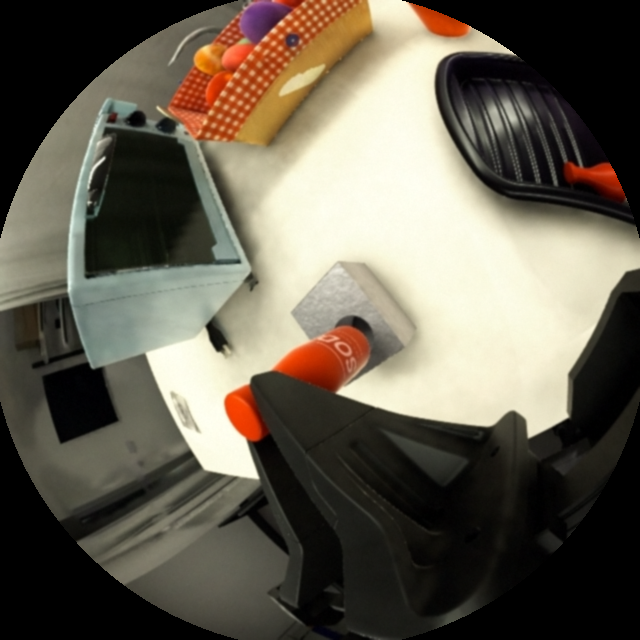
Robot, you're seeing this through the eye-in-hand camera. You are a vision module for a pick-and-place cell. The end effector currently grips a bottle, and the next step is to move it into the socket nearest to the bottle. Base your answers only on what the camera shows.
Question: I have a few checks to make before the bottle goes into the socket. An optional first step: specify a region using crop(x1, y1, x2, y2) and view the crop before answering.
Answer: crop(230, 190, 500, 460)
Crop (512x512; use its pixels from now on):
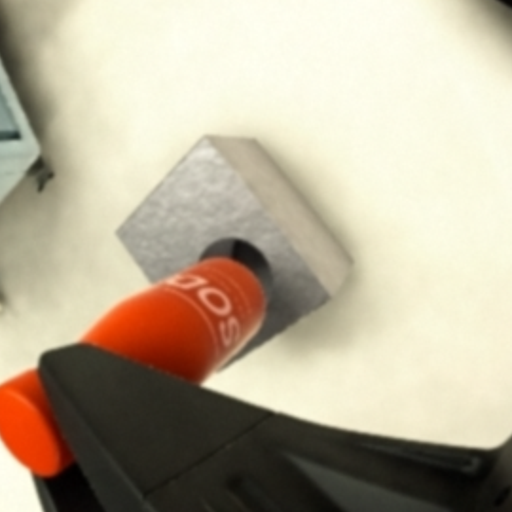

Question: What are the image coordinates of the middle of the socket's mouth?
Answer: (233, 278)

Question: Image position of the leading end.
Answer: (225, 300)

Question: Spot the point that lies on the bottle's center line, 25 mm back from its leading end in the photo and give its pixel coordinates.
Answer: (185, 329)

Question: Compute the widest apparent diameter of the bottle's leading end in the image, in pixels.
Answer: 87

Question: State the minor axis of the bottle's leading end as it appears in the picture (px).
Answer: 75

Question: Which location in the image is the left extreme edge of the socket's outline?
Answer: (196, 272)

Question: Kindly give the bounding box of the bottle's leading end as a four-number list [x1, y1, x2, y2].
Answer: [187, 257, 266, 341]

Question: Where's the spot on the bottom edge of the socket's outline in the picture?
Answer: (231, 317)

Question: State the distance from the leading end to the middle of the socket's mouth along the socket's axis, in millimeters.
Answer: 20.3

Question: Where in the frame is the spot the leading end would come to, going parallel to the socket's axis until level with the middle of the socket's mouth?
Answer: (249, 282)

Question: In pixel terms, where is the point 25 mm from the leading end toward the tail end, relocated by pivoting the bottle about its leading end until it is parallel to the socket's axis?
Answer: (185, 328)

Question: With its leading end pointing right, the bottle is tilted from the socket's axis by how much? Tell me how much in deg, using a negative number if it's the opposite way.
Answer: 0

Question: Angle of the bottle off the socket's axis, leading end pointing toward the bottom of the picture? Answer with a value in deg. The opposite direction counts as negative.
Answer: 0

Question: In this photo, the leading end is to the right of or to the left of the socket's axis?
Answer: right
